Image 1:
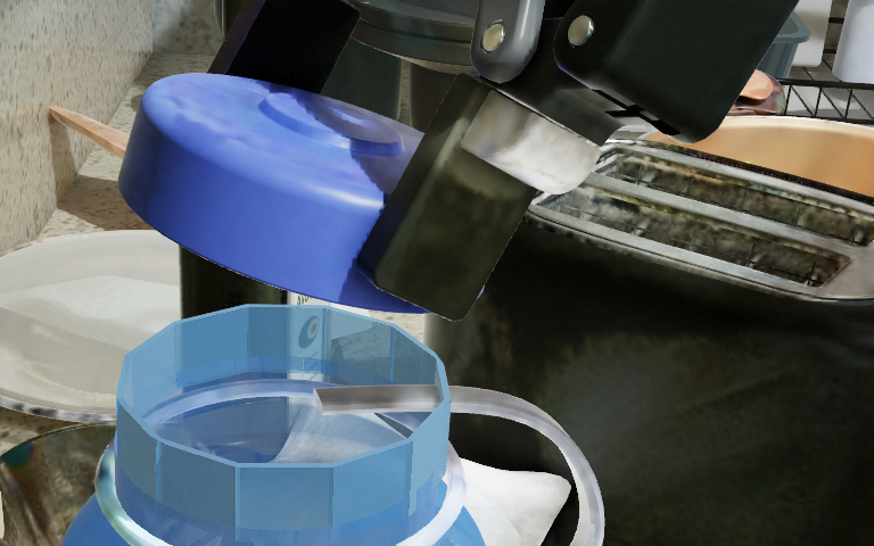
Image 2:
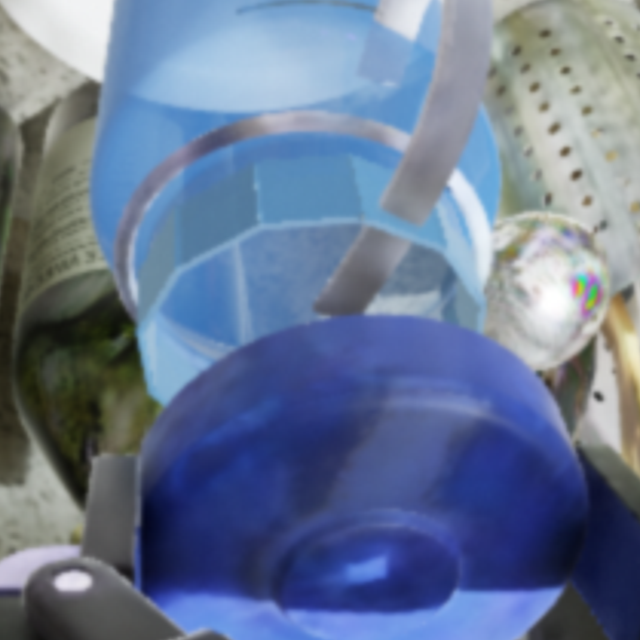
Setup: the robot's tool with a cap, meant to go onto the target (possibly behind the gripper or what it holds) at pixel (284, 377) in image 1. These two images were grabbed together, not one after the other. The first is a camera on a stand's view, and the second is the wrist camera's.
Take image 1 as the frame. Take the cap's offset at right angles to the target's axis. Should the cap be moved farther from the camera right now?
Yes

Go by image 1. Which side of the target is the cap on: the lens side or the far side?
the lens side

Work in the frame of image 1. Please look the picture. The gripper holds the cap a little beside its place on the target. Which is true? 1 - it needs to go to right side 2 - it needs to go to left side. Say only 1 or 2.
2

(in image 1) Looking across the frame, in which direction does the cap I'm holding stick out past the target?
To the right.

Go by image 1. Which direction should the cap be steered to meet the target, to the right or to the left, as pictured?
It should be steered to the left.

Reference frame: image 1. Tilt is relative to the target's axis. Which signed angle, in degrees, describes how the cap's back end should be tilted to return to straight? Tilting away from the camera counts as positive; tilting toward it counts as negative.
-6.4°

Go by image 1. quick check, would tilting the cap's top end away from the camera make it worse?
yes

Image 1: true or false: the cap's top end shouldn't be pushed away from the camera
true

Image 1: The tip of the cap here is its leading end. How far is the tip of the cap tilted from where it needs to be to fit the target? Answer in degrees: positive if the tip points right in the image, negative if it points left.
-13.1°

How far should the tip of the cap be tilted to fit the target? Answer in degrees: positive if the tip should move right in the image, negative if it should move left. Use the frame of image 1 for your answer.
+13.1°

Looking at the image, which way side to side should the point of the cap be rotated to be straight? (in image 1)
Right
